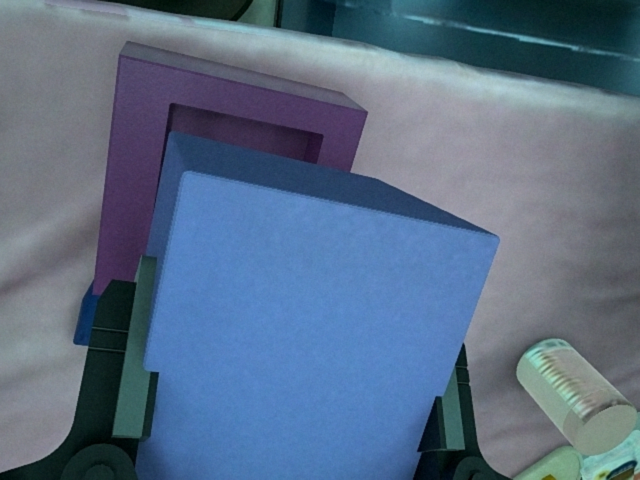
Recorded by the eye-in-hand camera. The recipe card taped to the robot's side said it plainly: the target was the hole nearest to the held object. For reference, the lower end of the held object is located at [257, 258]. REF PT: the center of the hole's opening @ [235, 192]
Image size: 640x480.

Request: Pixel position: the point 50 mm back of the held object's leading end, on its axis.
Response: [294, 323]
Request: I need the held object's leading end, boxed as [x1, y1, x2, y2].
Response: [128, 129, 380, 362]
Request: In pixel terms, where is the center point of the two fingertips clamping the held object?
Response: [295, 295]
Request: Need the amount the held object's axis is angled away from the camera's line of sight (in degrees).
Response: 22 deg
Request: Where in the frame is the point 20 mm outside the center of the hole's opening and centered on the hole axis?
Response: [240, 208]
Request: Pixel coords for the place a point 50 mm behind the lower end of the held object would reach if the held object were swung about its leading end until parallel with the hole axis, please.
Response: [285, 353]
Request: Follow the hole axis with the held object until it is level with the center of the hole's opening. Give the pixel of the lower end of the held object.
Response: [232, 172]
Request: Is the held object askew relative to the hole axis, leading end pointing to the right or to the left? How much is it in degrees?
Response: left, 5 deg
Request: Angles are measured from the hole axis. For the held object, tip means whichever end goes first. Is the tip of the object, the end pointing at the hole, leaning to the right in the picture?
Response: No
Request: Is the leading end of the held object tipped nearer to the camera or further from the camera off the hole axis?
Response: further
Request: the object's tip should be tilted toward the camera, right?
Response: yes
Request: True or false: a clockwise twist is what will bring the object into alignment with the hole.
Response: False
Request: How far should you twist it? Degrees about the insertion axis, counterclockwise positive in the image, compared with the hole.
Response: +2
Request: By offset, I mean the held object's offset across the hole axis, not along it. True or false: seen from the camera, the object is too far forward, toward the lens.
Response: True
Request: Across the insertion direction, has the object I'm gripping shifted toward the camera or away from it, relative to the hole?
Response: It has shifted toward the camera.
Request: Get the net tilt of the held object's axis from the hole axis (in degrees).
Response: 10 deg
